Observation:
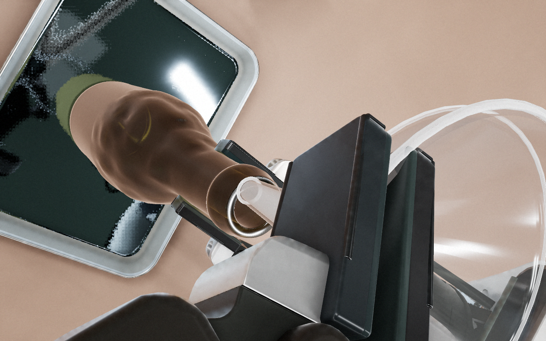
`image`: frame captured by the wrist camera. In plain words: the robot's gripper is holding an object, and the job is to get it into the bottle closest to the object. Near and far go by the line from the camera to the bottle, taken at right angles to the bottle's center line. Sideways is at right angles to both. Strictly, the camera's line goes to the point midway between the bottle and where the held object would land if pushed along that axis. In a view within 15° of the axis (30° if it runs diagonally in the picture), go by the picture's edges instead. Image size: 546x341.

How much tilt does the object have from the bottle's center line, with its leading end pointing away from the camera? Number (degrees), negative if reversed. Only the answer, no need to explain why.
-1

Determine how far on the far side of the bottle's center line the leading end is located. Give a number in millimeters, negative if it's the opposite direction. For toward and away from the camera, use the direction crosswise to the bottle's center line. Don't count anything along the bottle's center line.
-8.8

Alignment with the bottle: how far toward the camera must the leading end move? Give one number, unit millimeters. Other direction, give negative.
-8.8
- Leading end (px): x=248, y=190
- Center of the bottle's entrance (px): x=255, y=207
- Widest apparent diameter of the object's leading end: 29 px
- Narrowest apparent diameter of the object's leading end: 25 px
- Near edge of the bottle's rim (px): x=238, y=197
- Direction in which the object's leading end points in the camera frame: [-0.50, -0.23, 0.83]
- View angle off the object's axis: 32°
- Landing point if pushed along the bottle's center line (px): x=246, y=189
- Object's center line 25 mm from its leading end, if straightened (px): x=278, y=206
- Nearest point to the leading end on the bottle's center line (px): x=257, y=209
